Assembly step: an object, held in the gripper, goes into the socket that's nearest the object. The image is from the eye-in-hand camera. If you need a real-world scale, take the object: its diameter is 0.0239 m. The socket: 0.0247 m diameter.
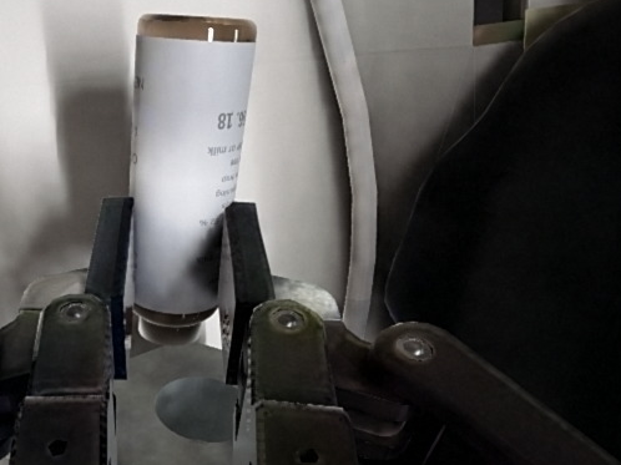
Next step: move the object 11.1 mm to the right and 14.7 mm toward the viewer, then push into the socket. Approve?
Not yet. Tilt the object's tail end 4° toward the viewer, pivoting on its leading end. Then make that move, and push it straight in.
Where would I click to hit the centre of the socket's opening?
(204, 407)
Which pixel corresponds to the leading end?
(169, 330)
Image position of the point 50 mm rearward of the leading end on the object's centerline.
(188, 124)
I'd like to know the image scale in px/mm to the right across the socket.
4.1
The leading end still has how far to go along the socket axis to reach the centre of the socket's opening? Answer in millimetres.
11.8 mm
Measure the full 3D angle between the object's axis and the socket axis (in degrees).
4°
